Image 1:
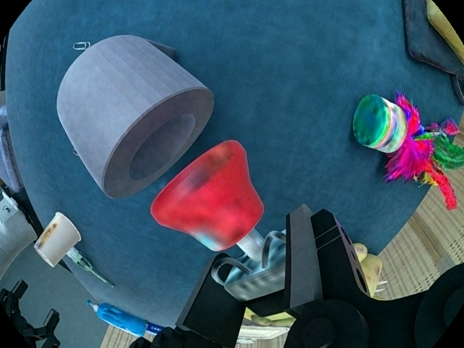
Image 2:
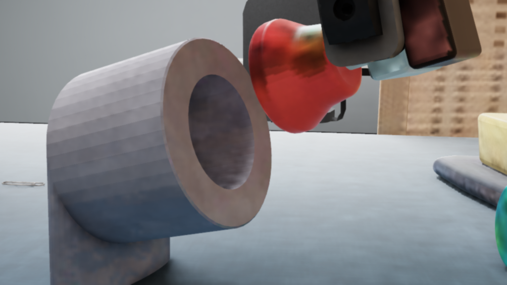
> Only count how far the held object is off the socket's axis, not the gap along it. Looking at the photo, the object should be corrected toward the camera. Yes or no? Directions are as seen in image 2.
Yes
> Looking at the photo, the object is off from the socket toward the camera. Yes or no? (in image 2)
No
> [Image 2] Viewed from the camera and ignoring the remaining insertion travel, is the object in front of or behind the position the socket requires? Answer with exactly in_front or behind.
behind
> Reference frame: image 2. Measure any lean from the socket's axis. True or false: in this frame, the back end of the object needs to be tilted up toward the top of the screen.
False
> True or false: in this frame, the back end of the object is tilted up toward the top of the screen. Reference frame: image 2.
True
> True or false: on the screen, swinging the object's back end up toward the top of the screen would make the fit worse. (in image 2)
True
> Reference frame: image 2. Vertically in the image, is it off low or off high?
High
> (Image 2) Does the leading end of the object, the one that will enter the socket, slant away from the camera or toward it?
away
